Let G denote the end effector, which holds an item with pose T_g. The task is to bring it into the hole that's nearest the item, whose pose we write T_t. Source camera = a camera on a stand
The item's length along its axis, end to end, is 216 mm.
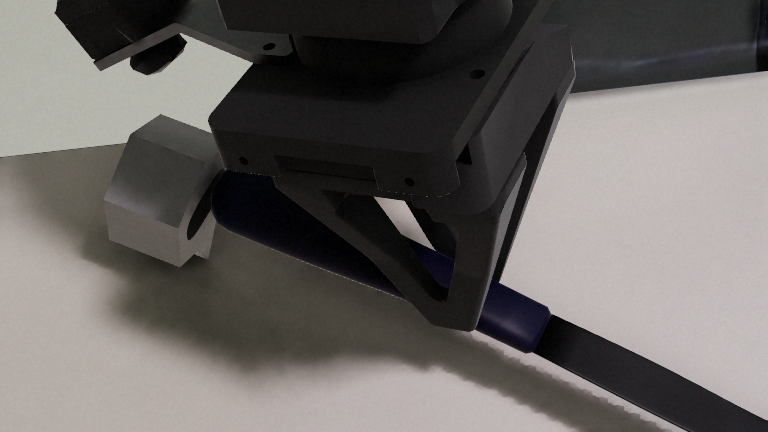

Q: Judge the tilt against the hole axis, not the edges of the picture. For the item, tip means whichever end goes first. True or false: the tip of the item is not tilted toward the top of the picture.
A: False
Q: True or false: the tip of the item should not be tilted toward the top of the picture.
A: True
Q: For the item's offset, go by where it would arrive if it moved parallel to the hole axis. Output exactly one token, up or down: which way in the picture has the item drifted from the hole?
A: up
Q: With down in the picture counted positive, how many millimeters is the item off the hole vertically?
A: -7.3 mm
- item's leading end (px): [218, 183]
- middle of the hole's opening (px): [206, 203]
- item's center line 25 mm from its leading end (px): [289, 215]
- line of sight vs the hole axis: 74 degrees
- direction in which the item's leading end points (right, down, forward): [-0.90, -0.41, 0.14]
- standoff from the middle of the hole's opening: 1.2 mm
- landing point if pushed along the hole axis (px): [214, 182]
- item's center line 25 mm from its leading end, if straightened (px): [291, 210]
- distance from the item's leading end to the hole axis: 7.3 mm
